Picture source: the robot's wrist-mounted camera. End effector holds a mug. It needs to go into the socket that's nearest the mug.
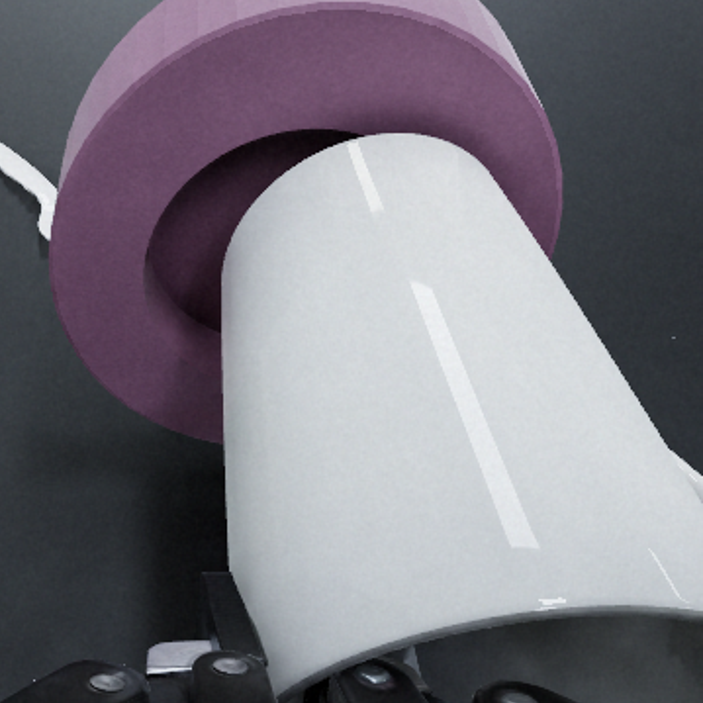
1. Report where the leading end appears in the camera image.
(356, 262)

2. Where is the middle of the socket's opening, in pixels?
(290, 277)

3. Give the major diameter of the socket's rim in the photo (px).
311 px

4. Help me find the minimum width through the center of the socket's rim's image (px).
251 px

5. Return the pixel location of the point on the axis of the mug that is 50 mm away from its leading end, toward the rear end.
(397, 404)

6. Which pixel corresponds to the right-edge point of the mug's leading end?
(502, 221)

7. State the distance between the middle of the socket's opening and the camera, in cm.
24.4 cm

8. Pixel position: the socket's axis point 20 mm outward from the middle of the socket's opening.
(295, 324)

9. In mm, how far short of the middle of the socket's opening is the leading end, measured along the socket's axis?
3 mm

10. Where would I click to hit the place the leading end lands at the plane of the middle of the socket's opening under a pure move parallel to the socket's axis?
(355, 255)

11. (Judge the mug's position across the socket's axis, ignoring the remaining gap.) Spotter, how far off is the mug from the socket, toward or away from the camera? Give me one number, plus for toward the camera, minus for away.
+2 mm

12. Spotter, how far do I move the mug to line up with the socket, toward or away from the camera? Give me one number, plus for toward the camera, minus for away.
-2 mm

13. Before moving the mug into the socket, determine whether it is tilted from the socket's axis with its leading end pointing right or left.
Left

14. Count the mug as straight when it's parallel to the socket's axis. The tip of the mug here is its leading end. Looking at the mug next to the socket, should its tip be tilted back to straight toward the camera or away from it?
Its tip should be tilted back away from the camera.

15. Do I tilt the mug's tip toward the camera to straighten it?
No.
